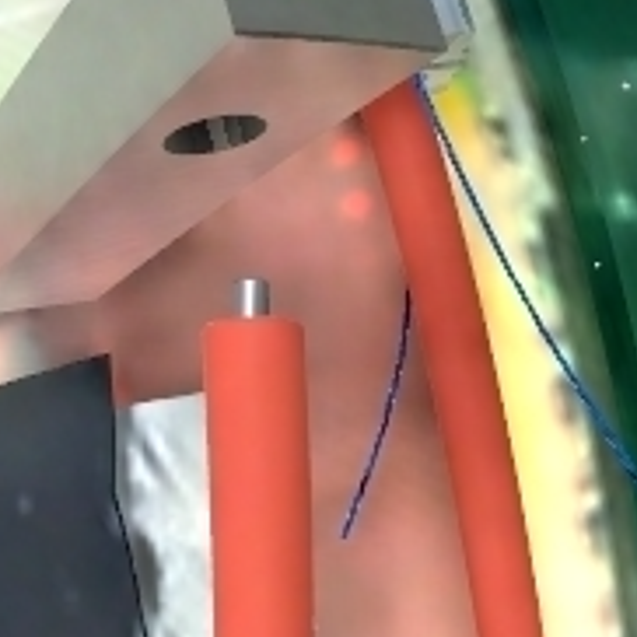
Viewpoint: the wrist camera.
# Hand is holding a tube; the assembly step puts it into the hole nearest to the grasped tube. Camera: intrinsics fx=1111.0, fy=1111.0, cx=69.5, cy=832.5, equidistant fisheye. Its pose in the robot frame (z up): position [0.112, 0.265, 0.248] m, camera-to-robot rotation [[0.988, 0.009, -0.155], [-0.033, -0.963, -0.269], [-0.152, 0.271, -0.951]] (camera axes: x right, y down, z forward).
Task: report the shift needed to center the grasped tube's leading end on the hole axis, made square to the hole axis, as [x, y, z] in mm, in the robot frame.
[0.0, 0.0, 3.7]

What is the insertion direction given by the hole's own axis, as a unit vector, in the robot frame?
[-0.18, 0.98, 0.00]

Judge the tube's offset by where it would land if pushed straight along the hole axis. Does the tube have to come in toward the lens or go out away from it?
in

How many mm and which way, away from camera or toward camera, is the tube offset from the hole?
3.7 mm away from the camera.

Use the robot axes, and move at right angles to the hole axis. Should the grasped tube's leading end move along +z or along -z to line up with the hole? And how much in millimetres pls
+z, 3.7 mm

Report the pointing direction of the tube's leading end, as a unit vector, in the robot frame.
[-0.01, 1.00, 0.01]
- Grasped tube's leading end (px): (250, 280)
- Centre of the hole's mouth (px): (214, 135)
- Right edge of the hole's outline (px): (267, 124)
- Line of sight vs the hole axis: 70°
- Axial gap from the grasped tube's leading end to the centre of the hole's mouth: 21.7 mm
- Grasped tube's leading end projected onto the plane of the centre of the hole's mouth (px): (215, 143)
